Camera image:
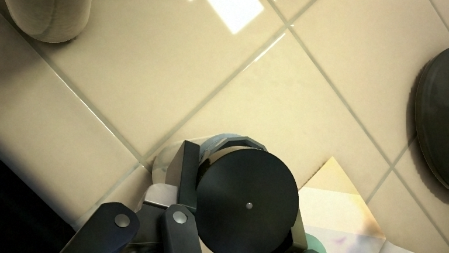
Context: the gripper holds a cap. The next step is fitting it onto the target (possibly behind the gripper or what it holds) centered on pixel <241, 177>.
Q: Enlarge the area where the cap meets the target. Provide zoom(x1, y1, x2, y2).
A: zoom(130, 43, 340, 253)
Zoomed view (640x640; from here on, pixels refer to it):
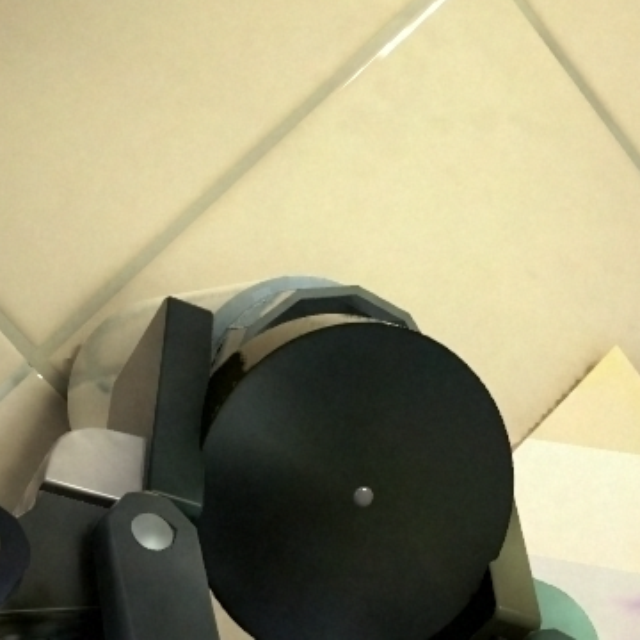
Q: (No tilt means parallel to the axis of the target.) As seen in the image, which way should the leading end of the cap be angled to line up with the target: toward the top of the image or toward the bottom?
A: bottom
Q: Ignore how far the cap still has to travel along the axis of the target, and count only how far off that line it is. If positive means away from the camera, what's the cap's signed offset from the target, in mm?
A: -6 mm
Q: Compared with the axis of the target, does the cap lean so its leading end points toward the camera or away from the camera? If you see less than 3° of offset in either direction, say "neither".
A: away
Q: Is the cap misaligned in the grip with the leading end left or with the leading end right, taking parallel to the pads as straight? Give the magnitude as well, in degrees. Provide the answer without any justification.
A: left, 0.2°
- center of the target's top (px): (338, 411)
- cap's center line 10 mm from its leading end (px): (356, 492)
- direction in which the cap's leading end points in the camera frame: [-0.31, -0.05, 0.95]
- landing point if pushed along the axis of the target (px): (294, 467)
